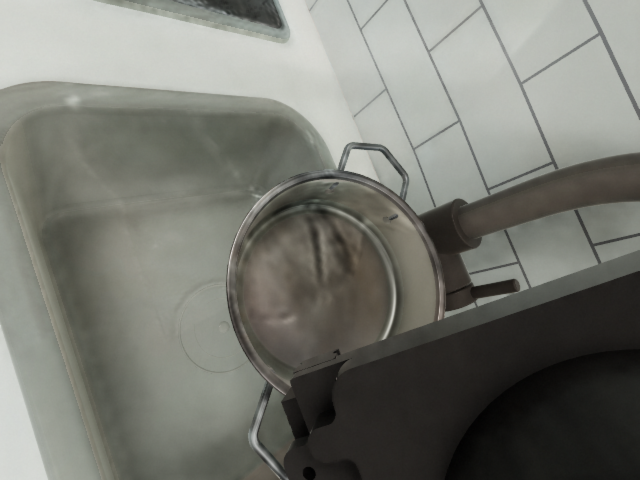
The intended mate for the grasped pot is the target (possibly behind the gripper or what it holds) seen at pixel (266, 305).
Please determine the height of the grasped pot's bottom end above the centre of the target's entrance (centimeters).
2.28
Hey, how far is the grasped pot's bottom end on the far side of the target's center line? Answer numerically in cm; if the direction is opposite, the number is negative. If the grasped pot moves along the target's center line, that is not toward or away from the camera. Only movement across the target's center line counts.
+1.92
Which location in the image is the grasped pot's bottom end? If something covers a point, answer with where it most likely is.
(321, 288)
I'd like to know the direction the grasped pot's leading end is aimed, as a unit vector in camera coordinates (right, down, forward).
[-0.38, 0.23, 0.89]
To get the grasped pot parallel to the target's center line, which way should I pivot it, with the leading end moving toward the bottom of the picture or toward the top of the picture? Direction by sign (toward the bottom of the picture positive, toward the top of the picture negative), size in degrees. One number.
+1.0
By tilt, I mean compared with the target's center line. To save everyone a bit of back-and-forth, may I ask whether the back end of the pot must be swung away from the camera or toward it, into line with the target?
Away
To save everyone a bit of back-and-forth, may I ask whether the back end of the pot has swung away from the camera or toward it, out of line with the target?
Toward
